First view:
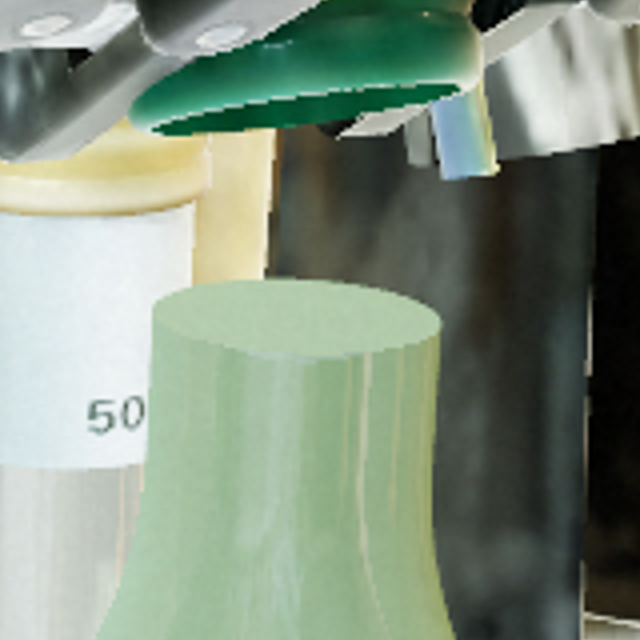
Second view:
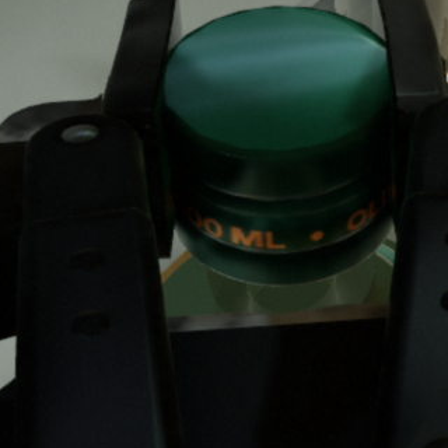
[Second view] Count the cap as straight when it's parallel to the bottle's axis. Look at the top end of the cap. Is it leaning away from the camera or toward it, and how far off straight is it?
Away from the camera, 21 degrees
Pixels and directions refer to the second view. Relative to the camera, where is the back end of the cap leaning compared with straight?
Away from the camera
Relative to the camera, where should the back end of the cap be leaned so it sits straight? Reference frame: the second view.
Toward the camera
